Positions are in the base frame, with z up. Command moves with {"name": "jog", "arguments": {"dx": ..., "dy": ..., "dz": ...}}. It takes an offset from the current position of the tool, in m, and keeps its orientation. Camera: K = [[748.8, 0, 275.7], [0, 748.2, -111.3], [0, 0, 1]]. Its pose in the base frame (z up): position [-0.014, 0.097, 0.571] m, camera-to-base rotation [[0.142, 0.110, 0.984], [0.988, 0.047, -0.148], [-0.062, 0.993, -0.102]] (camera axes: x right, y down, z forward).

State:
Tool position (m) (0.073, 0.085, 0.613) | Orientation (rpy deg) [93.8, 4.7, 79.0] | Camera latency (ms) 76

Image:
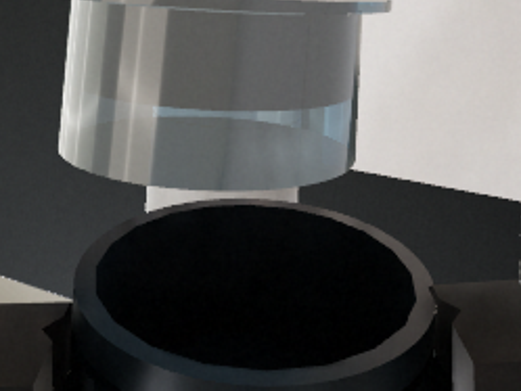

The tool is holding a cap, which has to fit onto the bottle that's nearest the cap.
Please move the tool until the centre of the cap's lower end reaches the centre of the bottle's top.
{"name": "jog", "arguments": {"dx": -0.001, "dy": -0.006, "dz": -0.013}}

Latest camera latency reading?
76 ms
